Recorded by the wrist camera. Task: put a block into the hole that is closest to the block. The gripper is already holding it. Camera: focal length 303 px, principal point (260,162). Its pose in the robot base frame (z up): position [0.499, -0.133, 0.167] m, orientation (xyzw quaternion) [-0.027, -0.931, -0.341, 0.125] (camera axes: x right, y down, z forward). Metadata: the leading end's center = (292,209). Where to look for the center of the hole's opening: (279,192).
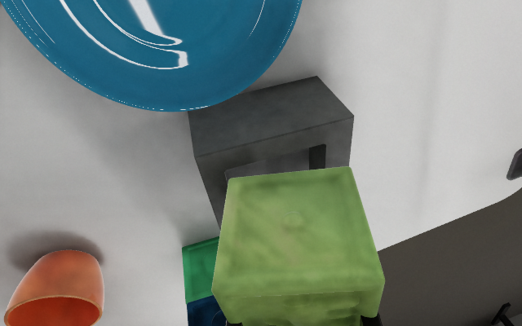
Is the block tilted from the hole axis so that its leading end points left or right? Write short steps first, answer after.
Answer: Leading end at (292,209)
50 mm back along its center line: (300,313)
If it were straight, that would be at (336,308)
The difference has a component of 35.2 px left
At about 2.66 px/mm, that's 35.2 / 2.66 = 13.2 mm
Its tail end leans asin(13.2 / 50) = 15° that way, so its leading end points right
Final answer: Right

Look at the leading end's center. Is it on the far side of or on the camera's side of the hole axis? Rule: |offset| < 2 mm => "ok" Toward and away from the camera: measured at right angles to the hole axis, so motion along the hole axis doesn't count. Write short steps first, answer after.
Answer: Leading end at (292,209), hole at (279,192)
Gap along the axis ≈ 24.5 mm
Pushed straight in, it lands at (278,177)
Its miss has a component of 14.1 px towards the camera
Scale that way ≈ 1.18 px/mm
Offset = 14.1 / 1.18 = 11.9 mm
Final answer: Camera's side

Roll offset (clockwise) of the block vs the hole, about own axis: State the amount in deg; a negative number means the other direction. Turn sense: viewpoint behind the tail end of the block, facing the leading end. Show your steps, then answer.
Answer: Across its leading end, its midline runs from (239,214) to (348,205)
Matched to the hole, that would run from (239,213) to (348,206)
So it's rolled about 2° counterclockwise
Final answer: -2

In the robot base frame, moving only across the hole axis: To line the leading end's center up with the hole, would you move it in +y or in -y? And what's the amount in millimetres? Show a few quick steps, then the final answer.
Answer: Move right ≈ -2.7 mm, along [-0.94, -0.35, 0.00]
Move away from the camera ≈ 11.9 mm, along [-0.35, 0.94, 0.00]
y: -2.7 × -0.35 + 11.9 × 0.94 = 12.1 mm
Final answer: +y, 12.1 mm

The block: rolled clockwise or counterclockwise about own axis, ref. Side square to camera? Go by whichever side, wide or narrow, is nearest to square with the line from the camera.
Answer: Counterclockwise

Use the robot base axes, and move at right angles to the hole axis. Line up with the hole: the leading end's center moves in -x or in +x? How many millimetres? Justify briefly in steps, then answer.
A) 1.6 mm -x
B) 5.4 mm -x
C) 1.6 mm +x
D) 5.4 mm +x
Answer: Move right ≈ -2.7 mm, along [-0.94, -0.35, 0.00]
Move away from the camera ≈ 11.9 mm, along [-0.35, 0.94, 0.00]
x: -2.7 × -0.94 + 11.9 × -0.35 = -1.6 mm
Final answer: A

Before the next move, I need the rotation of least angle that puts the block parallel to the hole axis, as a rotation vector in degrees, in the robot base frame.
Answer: [1, -16, 0]

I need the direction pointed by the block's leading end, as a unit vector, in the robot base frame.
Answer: [-0.27, -0.02, -0.96]
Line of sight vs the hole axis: 49°
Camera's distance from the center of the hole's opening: 17.8 cm
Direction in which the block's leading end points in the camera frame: [0.03, -0.66, 0.75]
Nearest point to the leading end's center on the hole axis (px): (293,224)
